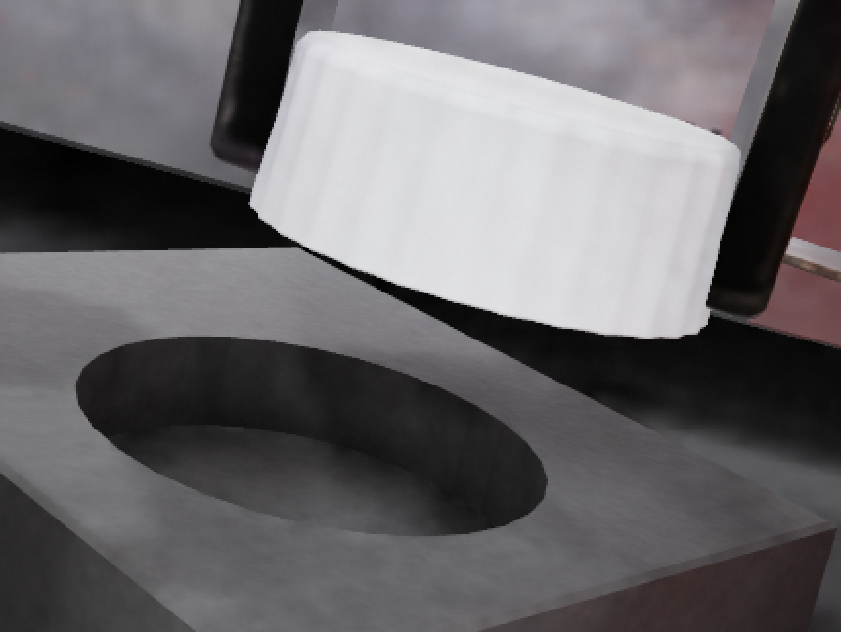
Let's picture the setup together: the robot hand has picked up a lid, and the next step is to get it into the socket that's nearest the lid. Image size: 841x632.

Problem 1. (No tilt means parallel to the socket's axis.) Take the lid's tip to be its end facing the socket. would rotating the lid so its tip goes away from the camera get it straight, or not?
yes
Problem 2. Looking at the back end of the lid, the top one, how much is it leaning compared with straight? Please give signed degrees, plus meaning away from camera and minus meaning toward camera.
+3°
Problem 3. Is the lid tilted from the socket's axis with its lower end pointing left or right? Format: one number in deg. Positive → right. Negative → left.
-1
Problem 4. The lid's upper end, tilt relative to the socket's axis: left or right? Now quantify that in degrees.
right, 1°
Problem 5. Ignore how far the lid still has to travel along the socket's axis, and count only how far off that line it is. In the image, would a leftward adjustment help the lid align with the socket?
Yes
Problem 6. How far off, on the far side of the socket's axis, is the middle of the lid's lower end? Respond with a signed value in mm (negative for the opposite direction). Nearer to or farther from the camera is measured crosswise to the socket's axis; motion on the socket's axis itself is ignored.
3
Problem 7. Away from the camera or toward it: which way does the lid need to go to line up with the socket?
toward
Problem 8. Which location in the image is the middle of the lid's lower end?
[477, 257]
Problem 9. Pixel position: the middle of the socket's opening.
[315, 424]
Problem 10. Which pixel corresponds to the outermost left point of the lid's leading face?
[250, 197]
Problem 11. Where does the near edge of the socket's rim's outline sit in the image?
[281, 518]
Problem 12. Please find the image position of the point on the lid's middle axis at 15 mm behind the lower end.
[512, 126]
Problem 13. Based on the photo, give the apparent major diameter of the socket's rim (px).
480 px
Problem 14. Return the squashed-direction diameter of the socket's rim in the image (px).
173 px
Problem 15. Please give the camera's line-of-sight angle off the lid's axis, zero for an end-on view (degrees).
80°
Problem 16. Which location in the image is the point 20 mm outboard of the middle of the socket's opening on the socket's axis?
[356, 251]
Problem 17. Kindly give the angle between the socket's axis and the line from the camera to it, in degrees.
70°
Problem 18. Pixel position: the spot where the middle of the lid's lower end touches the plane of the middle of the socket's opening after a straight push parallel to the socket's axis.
[431, 441]
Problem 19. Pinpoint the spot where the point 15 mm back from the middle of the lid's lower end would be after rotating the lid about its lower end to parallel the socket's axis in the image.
[510, 126]
